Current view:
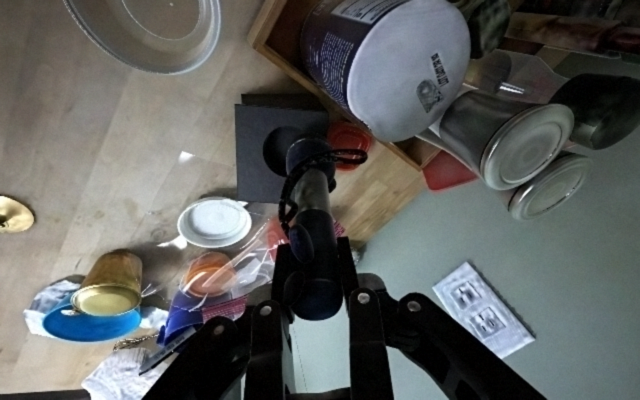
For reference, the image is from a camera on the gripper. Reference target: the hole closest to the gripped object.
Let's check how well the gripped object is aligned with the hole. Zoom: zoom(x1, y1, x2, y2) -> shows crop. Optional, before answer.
zoom(200, 60, 480, 340)
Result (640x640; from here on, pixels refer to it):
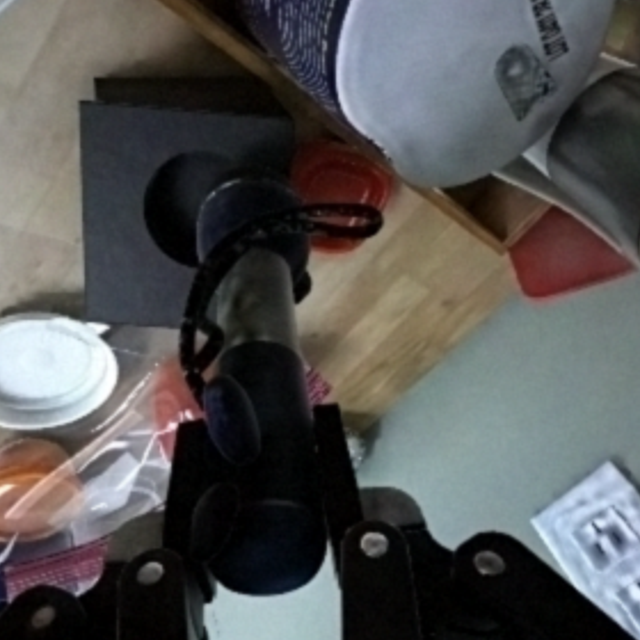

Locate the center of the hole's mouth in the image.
[202, 211]

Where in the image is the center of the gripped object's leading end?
[252, 213]

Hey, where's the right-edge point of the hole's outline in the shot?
[261, 211]

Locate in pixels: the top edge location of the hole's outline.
[199, 150]

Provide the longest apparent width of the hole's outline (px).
121

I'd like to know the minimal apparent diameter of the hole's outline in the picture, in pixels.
114

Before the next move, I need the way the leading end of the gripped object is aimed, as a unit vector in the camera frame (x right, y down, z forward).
[-0.05, -0.63, 0.78]

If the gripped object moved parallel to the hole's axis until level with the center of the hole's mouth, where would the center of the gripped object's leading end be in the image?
[252, 210]

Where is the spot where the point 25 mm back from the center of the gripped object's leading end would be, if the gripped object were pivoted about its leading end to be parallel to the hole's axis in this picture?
[250, 224]

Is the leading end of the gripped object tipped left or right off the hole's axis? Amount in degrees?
2.5° left

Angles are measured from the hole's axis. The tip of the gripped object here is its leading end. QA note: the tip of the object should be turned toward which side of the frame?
Right

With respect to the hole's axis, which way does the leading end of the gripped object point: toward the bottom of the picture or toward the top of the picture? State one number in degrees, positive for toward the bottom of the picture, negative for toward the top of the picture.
-18.9

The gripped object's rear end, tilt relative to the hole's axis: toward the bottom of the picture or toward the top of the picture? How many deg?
18.9° down

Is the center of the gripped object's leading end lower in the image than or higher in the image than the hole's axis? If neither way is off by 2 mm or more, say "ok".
ok

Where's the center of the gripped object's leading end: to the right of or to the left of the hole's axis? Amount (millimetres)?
21.2 mm right
